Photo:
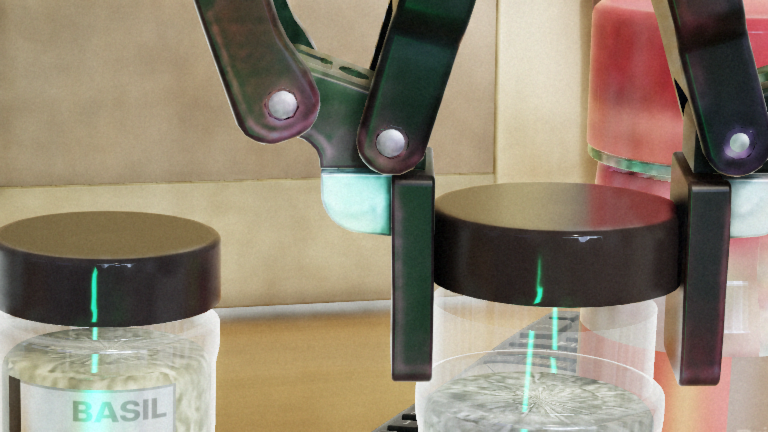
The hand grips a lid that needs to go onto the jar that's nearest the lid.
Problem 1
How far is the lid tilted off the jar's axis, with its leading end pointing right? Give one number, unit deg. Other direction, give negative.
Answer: 1
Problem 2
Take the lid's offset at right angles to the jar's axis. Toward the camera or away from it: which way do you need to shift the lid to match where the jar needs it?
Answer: Toward
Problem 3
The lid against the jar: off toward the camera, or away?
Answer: away
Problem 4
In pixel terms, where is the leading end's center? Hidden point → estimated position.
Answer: (554, 276)
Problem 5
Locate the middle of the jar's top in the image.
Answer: (540, 380)
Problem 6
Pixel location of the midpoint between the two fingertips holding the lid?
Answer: (551, 373)
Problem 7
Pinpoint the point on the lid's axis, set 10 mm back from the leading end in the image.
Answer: (555, 220)
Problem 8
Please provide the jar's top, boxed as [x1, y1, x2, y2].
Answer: [419, 346, 663, 419]
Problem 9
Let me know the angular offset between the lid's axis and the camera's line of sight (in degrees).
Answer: 76
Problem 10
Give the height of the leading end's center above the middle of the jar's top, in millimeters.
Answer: 18.9
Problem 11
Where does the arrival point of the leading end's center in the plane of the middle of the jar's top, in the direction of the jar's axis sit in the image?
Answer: (549, 379)
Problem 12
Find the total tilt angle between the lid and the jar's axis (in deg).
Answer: 1
